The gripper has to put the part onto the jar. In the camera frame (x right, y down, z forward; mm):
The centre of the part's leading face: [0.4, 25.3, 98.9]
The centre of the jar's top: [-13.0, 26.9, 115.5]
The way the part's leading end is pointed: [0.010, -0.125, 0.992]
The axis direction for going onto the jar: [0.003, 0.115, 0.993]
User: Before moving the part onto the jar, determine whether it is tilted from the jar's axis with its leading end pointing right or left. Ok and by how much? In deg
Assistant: 0°

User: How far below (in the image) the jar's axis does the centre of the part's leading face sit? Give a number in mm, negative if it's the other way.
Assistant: 0.4

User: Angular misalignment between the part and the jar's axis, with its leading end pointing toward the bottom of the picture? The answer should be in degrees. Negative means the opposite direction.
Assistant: -14

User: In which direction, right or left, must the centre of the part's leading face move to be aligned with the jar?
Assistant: Left
